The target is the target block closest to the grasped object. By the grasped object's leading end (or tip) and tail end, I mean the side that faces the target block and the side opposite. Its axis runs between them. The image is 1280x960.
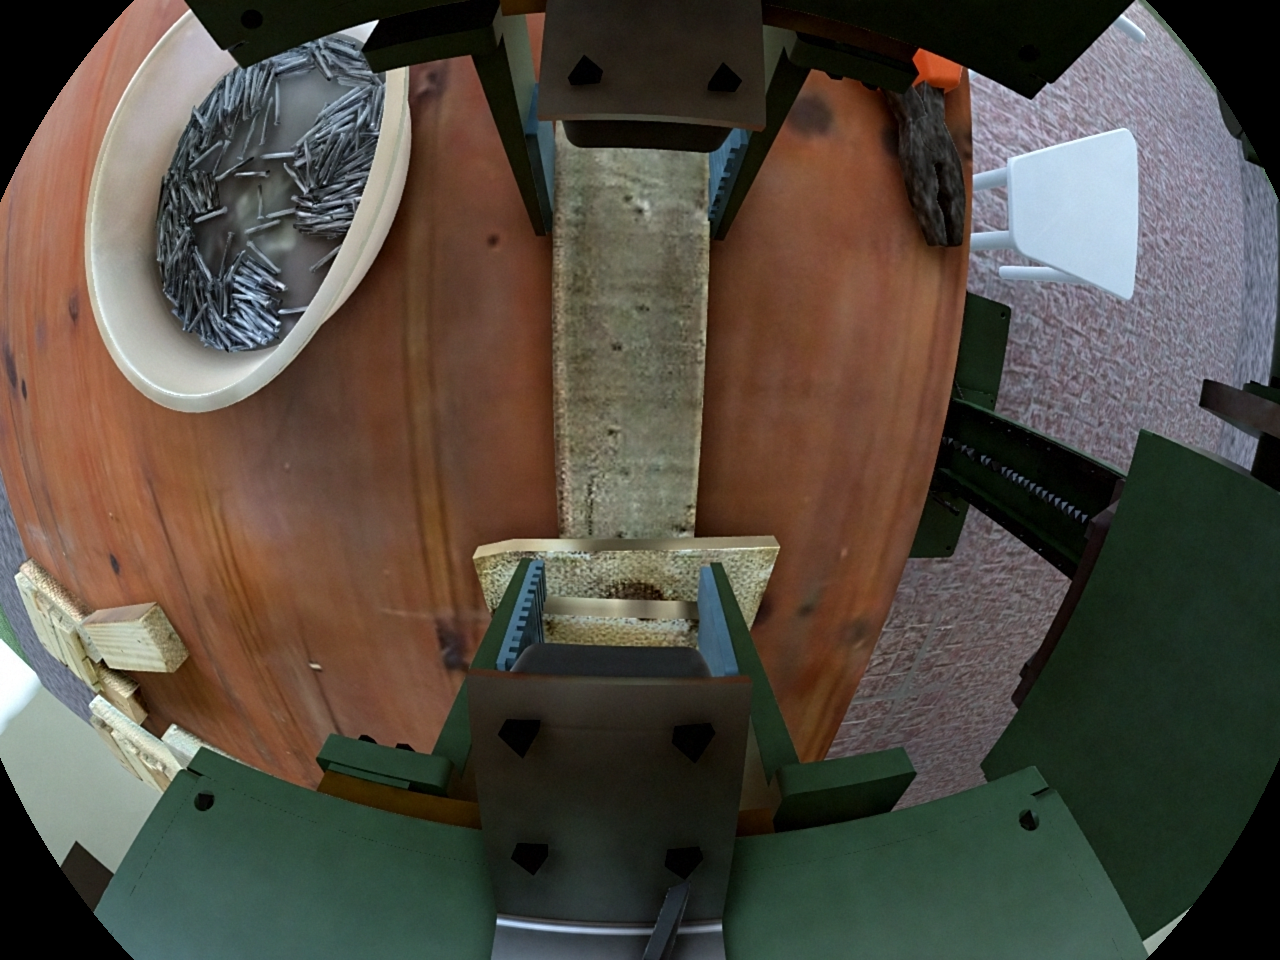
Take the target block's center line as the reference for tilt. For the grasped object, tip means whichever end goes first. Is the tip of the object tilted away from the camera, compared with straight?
No
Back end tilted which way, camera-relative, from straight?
Away from the camera.
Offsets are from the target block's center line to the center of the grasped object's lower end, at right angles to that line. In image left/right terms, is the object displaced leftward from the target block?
Yes
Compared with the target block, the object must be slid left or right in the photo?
Right
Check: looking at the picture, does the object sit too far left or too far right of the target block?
Too far left
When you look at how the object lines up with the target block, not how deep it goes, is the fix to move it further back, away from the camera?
Yes
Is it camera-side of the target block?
Yes.
